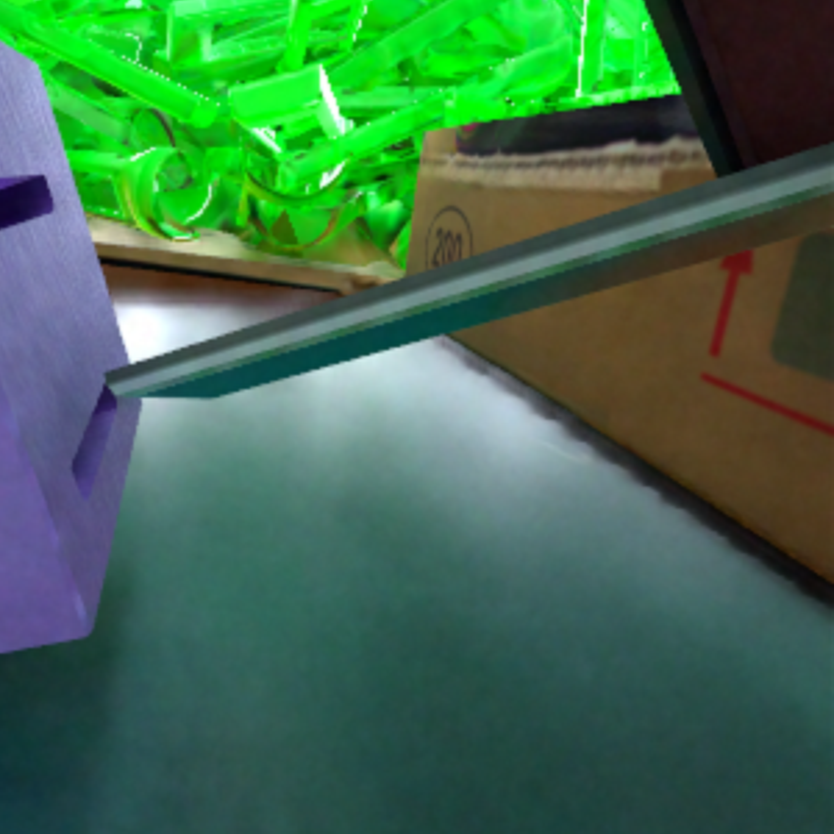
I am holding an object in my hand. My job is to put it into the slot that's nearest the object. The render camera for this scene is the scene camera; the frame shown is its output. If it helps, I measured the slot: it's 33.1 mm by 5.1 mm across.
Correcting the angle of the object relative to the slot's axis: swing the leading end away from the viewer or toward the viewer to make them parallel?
toward
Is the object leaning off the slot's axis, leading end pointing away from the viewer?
yes
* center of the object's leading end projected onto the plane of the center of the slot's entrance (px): [87, 408]
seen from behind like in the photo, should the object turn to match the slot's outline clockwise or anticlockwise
anticlockwise
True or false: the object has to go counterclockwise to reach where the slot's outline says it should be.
True.
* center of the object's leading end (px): [162, 389]
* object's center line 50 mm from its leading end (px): [655, 245]
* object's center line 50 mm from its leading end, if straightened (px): [611, 274]
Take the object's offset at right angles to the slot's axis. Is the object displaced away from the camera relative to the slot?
No
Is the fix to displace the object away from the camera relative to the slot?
Yes
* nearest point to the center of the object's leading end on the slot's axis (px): [170, 411]
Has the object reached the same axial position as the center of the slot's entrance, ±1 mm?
no
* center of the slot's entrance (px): [99, 429]
